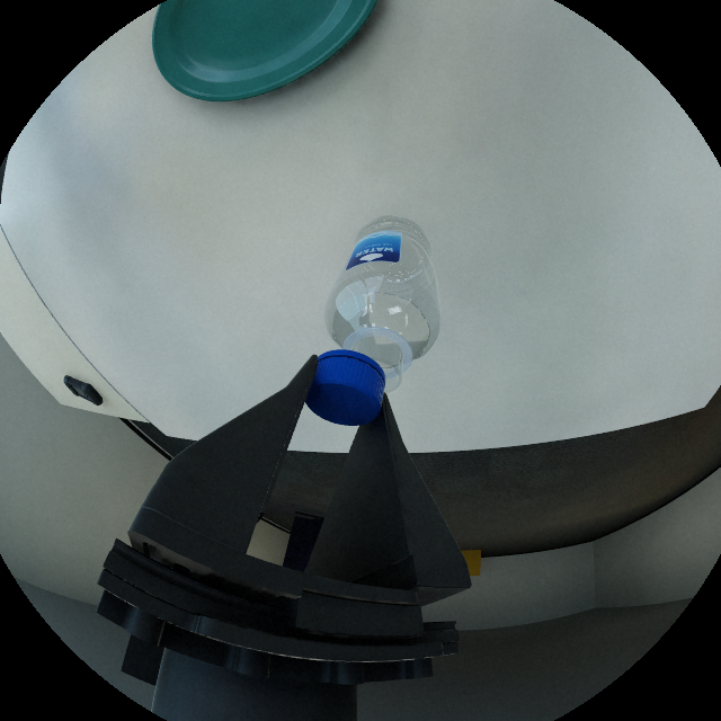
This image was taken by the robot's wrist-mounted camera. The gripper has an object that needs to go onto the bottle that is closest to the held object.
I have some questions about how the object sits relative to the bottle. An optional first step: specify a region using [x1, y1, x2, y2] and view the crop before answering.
[240, 260, 430, 450]
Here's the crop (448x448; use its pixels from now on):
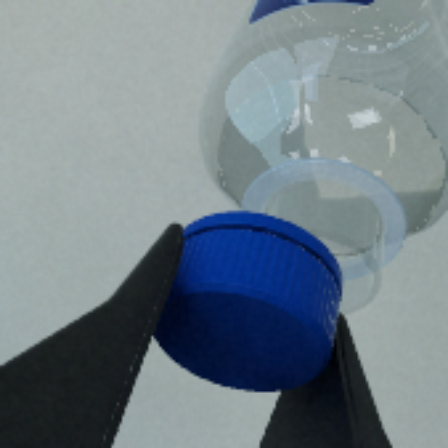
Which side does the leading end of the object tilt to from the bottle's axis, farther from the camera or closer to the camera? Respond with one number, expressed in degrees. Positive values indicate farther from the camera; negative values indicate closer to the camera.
-1
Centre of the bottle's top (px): (314, 276)
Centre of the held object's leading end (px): (255, 273)
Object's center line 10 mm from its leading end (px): (243, 320)
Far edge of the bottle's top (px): (304, 315)
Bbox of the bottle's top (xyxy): [249, 229, 380, 317]
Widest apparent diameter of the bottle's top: 133 px
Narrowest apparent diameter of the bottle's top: 86 px
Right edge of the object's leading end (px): (341, 291)
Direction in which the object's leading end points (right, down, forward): [0.17, -0.72, 0.67]
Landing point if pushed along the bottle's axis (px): (259, 256)
